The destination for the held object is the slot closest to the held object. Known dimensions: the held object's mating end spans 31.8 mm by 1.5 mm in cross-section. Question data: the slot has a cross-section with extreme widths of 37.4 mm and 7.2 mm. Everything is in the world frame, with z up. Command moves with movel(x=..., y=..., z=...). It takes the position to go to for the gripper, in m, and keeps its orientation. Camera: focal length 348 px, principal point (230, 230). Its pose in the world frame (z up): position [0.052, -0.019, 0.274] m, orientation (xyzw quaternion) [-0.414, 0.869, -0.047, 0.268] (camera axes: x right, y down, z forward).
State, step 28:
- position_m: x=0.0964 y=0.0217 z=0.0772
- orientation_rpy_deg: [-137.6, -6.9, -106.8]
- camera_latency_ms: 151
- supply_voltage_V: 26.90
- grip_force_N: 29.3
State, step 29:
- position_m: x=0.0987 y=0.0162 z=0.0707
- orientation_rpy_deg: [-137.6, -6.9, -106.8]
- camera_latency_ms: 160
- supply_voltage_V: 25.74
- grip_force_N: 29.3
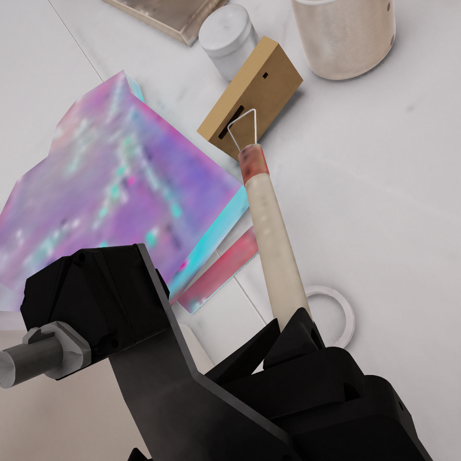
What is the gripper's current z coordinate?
0.0707 m
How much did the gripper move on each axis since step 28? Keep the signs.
x=0.0023 y=-0.0055 z=-0.0065
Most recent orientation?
[-137.6, -6.9, -106.8]
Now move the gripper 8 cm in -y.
movel(x=0.0987, y=-0.0638, z=0.0707)
